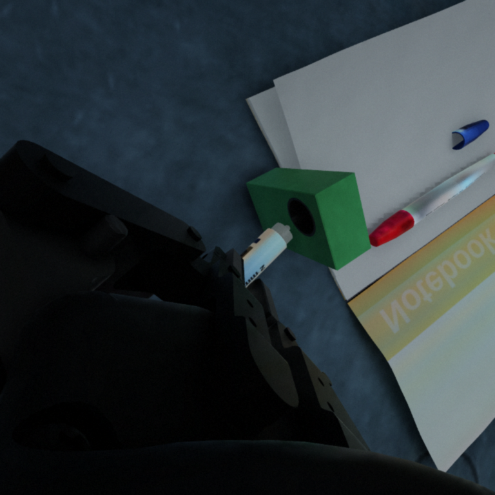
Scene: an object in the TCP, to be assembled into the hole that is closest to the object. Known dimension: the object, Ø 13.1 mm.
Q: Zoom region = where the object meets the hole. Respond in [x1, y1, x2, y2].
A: [190, 190, 340, 340]
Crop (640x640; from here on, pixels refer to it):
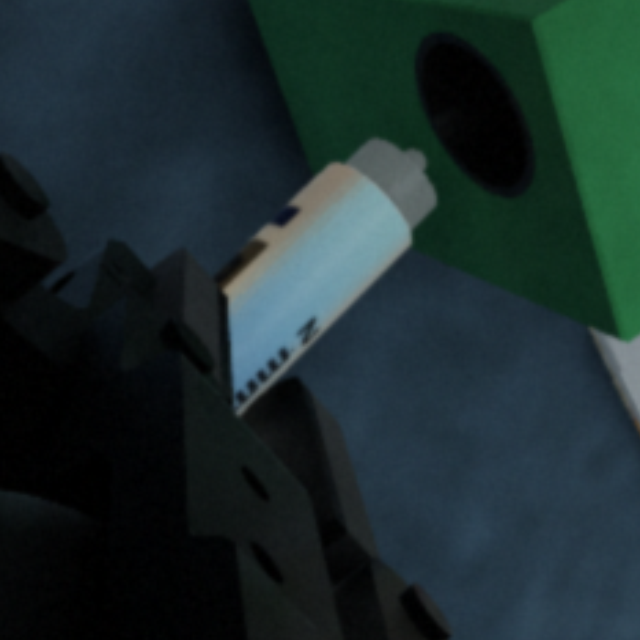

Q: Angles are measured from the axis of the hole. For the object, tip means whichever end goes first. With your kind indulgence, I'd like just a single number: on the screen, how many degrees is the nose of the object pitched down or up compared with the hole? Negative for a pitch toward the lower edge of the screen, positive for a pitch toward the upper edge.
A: +13°

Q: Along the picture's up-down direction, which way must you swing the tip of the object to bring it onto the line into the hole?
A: Downward

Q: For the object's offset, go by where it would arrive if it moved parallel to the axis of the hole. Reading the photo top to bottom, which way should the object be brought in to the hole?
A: Toward the top

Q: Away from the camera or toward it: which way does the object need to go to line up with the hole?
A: toward

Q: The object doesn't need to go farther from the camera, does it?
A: No, it doesn't.

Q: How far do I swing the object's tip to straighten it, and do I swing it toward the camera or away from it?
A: 2°, away from the camera

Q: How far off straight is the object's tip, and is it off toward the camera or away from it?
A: 2°, toward the camera
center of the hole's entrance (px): [472, 116]
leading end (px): [421, 153]
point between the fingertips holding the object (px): [184, 413]
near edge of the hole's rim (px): [507, 95]
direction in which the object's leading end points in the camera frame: [0.70, -0.67, 0.25]
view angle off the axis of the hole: 62°
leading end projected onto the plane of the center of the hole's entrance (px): [449, 137]
